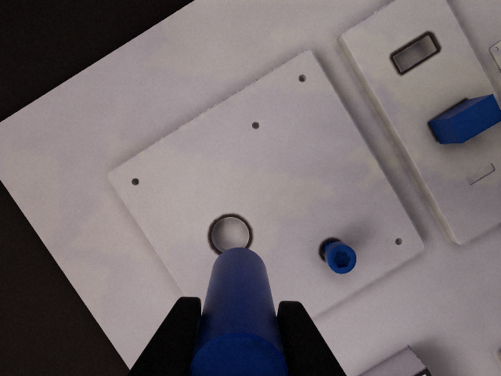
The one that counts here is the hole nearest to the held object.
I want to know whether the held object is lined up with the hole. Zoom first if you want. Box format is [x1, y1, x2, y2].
[90, 86, 380, 376]
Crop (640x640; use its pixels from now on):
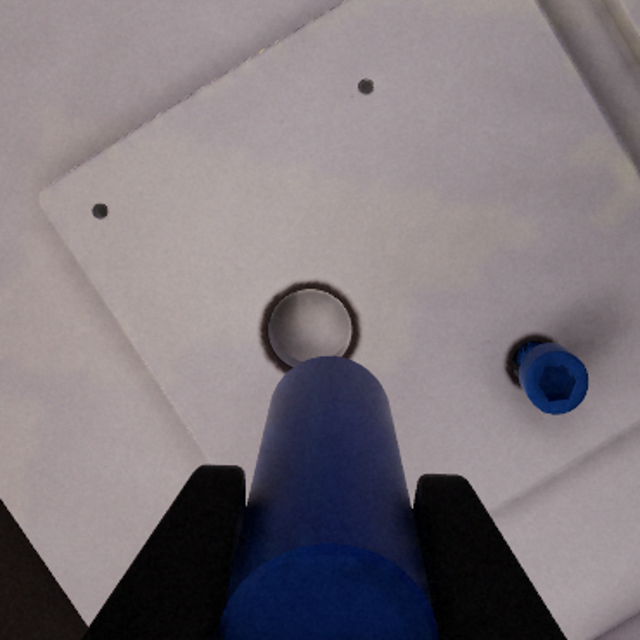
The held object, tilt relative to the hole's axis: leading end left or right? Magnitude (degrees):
0°
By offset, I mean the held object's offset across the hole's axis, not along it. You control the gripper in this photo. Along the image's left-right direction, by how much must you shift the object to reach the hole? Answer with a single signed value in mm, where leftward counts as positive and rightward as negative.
+4.4 mm
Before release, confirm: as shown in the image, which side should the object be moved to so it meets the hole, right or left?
Left
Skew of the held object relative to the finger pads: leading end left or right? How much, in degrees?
Right, 1°
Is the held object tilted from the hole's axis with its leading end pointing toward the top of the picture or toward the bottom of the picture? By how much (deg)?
Up, 1°
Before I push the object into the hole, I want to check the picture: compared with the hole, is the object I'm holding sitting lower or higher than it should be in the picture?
higher
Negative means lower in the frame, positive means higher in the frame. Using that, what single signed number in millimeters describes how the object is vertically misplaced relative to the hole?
+4.8 mm
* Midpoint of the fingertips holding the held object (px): (312, 504)
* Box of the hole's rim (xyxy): [268, 289, 351, 371]
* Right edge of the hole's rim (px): (352, 330)
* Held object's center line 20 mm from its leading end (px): (330, 480)
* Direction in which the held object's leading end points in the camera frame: [-0.03, -0.11, 0.99]
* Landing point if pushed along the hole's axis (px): (330, 308)
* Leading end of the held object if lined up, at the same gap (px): (295, 452)
